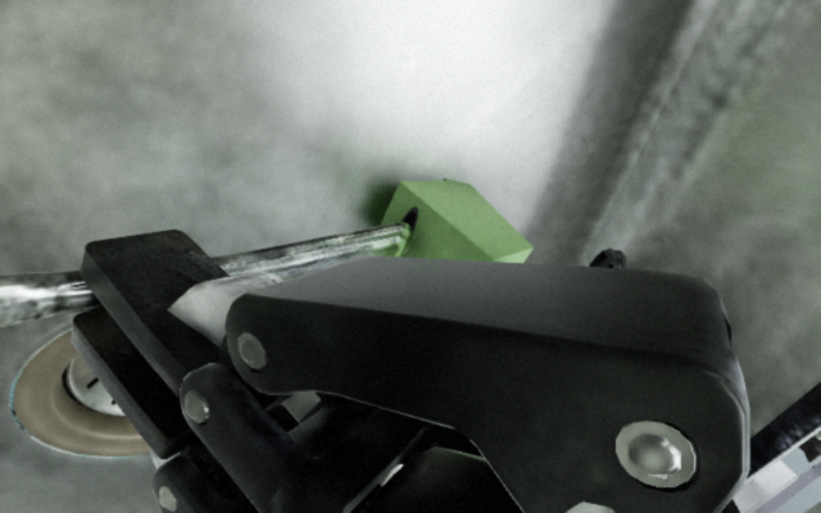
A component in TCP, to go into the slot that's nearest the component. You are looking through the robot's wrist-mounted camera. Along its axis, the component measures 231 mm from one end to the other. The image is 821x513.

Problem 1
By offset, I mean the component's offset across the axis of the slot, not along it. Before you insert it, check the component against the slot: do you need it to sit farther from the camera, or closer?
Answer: Farther

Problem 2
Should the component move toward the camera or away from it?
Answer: away

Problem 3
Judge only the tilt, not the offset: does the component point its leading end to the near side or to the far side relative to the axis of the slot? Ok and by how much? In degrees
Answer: 1 degree to the far side

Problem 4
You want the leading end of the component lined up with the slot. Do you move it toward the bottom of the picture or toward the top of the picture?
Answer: up

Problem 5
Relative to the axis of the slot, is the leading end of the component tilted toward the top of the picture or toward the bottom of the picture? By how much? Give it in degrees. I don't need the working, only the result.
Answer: 1 degree down
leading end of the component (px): (408, 244)
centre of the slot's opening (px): (402, 235)
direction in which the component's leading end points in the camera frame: [0.63, -0.12, 0.77]
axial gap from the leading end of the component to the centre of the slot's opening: 2.3 mm
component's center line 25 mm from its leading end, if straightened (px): (363, 252)
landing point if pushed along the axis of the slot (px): (411, 243)
